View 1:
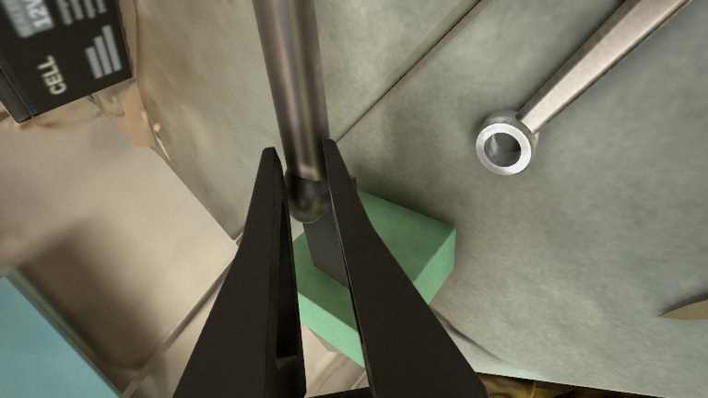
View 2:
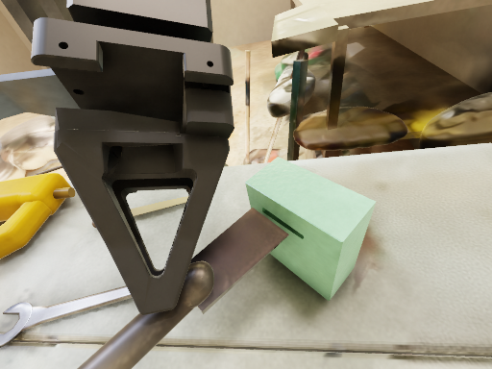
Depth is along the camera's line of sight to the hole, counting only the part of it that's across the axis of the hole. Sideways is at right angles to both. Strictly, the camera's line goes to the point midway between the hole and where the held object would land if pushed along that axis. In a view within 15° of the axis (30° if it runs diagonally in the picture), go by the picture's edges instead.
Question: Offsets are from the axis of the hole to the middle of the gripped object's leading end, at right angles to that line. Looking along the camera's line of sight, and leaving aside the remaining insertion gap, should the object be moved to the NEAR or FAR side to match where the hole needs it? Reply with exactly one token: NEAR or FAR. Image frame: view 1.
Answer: FAR
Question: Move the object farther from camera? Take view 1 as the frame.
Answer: Yes
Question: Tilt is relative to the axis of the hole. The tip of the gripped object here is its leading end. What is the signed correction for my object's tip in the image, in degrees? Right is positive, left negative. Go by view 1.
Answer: 3°
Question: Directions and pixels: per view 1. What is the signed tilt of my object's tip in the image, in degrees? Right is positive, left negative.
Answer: -3°
